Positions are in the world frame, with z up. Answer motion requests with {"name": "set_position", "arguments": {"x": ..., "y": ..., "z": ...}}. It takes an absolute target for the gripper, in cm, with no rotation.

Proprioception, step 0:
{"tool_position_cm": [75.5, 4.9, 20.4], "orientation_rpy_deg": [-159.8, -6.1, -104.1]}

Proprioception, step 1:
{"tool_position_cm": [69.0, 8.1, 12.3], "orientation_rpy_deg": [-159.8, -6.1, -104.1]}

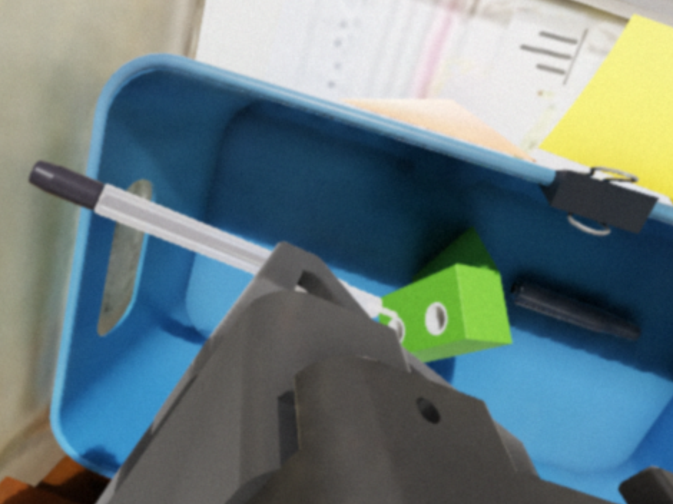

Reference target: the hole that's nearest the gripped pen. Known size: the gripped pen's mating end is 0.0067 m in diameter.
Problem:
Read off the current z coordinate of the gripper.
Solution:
12.3 cm
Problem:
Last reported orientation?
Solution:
[-159.8, -6.1, -104.1]
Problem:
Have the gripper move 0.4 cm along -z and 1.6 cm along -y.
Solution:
{"name": "set_position", "arguments": {"x": 69.0, "y": 6.5, "z": 11.9}}
